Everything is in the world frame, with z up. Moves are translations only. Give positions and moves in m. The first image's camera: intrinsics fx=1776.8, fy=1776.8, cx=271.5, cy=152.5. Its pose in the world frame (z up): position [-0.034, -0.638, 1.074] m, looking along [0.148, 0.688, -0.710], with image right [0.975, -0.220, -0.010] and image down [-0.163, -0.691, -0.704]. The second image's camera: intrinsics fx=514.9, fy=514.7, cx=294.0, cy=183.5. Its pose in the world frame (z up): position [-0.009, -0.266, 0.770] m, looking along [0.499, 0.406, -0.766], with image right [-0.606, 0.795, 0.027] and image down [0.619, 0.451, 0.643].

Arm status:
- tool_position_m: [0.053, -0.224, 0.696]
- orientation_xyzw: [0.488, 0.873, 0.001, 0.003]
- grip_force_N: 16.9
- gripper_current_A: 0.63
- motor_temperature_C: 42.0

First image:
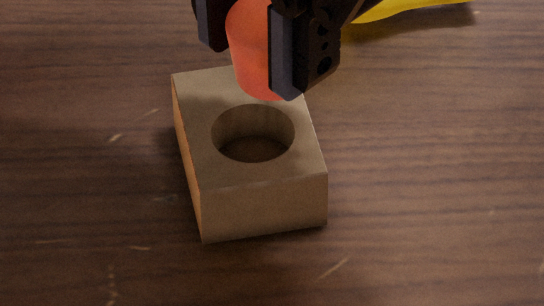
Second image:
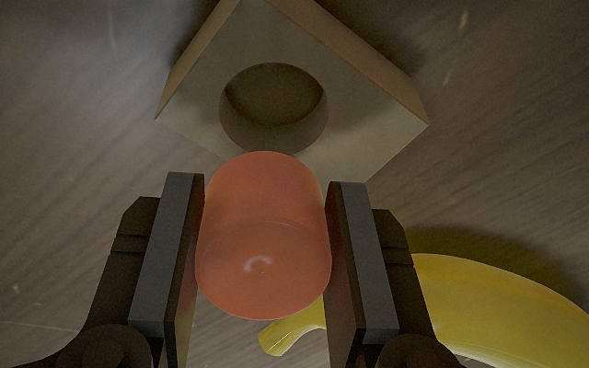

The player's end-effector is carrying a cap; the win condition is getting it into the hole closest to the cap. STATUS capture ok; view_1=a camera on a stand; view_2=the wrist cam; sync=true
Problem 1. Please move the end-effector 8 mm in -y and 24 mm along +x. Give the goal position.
[0.077, -0.232, 0.696]
